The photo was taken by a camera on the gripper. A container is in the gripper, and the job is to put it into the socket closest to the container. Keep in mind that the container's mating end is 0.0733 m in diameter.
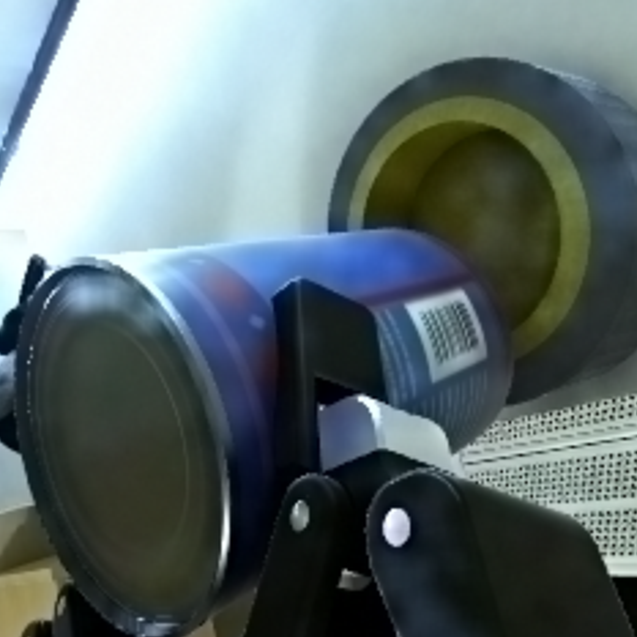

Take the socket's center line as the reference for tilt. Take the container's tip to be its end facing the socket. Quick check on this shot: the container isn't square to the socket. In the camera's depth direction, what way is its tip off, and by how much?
Away from the camera, 9°
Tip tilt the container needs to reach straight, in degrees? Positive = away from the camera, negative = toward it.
-9°
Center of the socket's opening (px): x=446, y=234
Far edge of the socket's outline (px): x=362, y=249
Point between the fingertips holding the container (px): x=220, y=346
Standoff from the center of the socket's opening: 28.3 mm
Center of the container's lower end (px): x=397, y=340
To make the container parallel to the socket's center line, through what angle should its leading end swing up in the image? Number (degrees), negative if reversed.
-4
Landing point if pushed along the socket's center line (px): x=451, y=331
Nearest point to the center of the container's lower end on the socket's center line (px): x=392, y=236
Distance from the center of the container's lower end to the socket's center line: 34.0 mm
